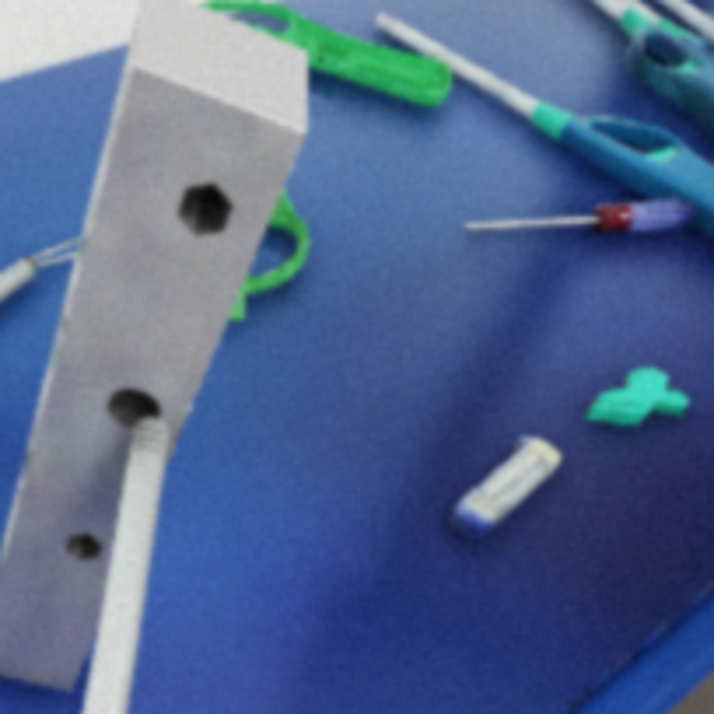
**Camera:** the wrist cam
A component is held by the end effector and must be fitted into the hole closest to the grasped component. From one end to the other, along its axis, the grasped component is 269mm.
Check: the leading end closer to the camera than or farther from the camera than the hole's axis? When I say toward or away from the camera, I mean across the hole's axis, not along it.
farther
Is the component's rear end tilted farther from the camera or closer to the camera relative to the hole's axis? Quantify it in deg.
farther, 5°
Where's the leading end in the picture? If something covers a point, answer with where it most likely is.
[152, 426]
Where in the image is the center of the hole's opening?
[134, 408]
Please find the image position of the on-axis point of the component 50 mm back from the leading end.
[128, 613]
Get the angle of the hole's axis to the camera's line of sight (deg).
41°
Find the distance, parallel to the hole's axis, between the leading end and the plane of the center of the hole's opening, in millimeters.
3.0 mm
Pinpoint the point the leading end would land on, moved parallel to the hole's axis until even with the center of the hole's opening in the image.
[154, 417]
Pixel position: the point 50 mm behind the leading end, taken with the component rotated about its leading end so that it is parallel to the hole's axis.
[132, 600]
